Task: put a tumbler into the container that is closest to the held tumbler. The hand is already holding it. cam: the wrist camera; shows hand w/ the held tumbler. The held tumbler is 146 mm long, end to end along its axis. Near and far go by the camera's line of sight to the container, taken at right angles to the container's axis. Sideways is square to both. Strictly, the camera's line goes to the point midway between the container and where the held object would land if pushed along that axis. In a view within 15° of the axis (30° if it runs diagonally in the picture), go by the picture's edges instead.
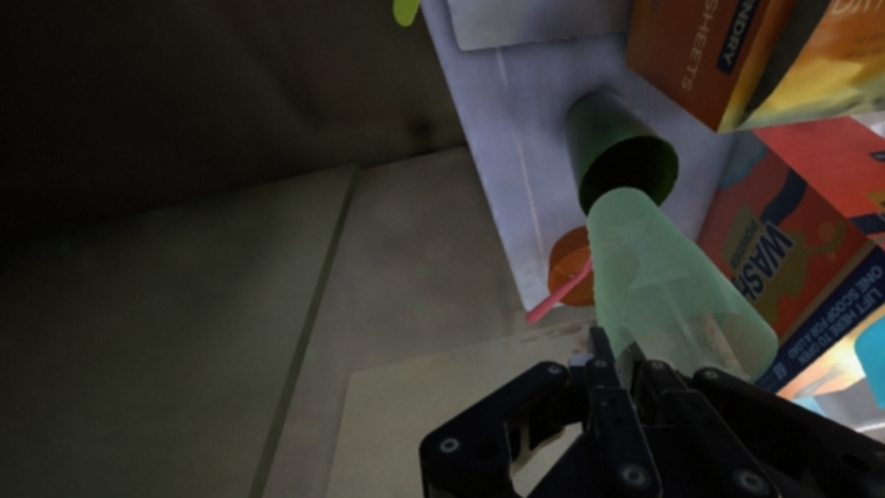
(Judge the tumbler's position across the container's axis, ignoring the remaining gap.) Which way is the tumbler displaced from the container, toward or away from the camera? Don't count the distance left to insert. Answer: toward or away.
away

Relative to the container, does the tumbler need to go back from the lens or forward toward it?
Forward toward the lens, 17.7 mm.

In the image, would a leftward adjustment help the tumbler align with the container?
No

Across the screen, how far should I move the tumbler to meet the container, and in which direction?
16.9 mm to the right

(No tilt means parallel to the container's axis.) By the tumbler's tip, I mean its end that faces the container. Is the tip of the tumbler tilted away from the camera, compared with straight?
Yes

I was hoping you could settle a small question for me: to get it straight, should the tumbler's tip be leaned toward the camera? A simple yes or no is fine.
Yes
